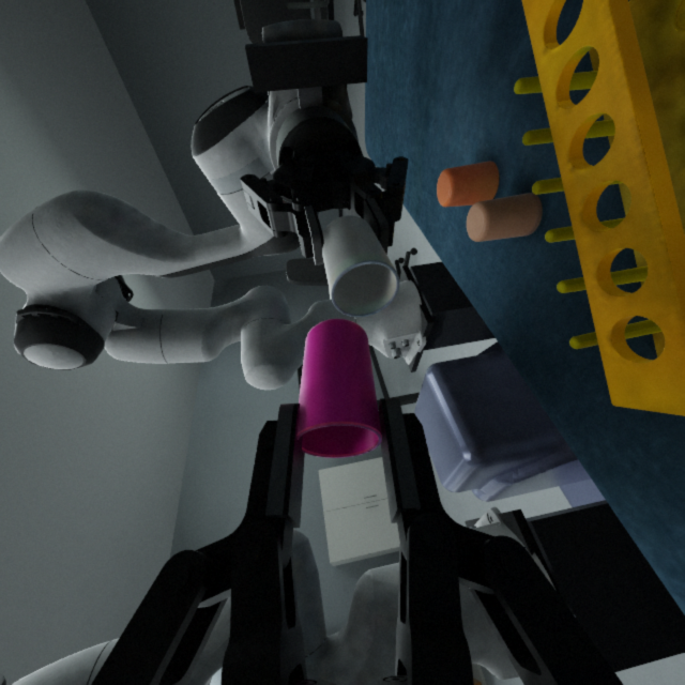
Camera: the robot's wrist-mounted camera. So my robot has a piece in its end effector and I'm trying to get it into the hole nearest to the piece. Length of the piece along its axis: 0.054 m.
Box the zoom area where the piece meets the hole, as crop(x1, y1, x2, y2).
crop(130, 190, 460, 520)
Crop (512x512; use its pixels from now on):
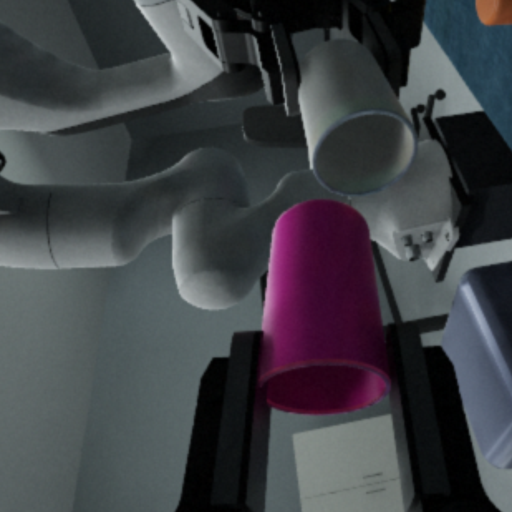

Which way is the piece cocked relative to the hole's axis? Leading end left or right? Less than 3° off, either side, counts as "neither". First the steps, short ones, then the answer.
Leading end at [321, 226]
50 mm back along its center line: [326, 380]
If it were straight, that would be at [356, 376]
The difference has a component of 30.6 px left
At about 4.08 px/mm, that's 30.6 / 4.08 = 7.5 mm
Its tail end leans asin(7.5 / 50) = 9° that way, so its leading end points right
So: Right

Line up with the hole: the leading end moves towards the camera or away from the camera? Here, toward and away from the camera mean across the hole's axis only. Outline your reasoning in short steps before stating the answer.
Leading end at [321, 226], hole at [365, 157]
Gap along the axis ≈ 18.9 mm
Pushed straight in, it lands at [311, 185]
Its miss has a component of 10.8 px away from the camera
Scale that way ≈ 2.22 px/mm
Offset = 10.8 / 2.22 = 4.9 mm
So: Towards

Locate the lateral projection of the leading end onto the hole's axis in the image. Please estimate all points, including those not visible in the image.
[380, 196]

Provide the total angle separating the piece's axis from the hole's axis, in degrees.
9
